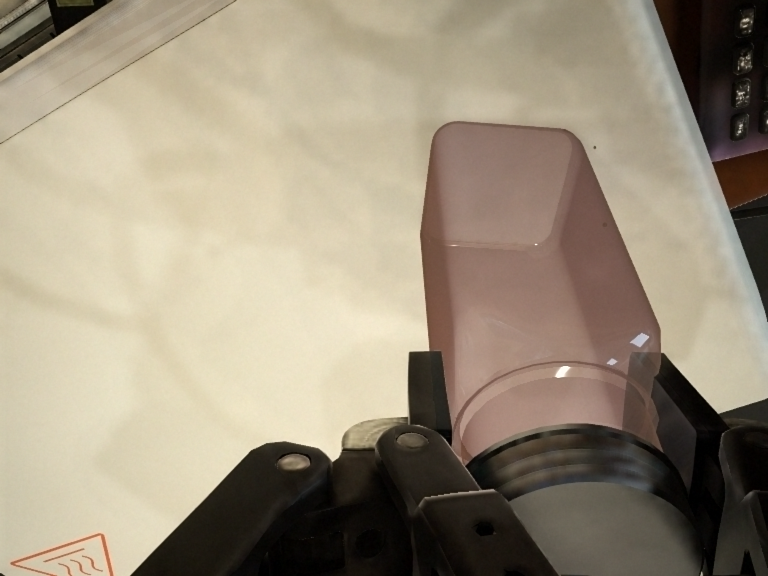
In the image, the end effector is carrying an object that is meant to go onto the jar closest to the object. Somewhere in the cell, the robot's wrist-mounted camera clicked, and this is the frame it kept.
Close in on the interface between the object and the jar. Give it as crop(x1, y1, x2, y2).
crop(318, 126, 768, 576)
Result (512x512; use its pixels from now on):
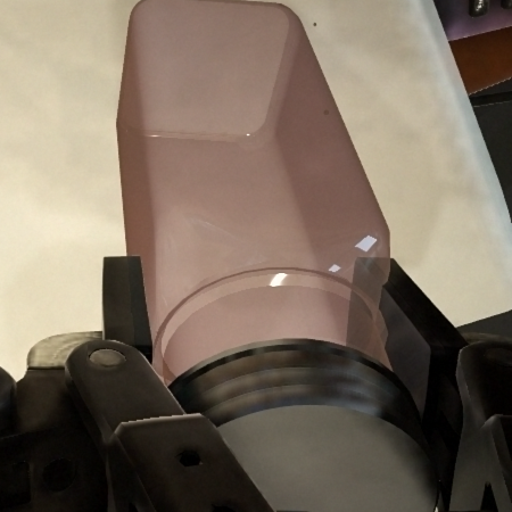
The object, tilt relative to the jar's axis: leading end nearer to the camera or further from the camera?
further
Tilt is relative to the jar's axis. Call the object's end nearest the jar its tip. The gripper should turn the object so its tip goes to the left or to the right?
So the tip goes to the right.
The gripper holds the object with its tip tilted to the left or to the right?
The tip is tilted to the left.
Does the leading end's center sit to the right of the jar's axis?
no
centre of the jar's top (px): (283, 413)
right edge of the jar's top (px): (402, 397)
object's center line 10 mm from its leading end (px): (288, 496)
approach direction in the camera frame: [0.03, -0.63, 0.78]
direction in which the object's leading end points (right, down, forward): [0.03, -0.51, 0.86]
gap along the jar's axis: 5.5 mm
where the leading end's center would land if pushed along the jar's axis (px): (272, 416)
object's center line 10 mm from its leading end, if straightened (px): (287, 502)
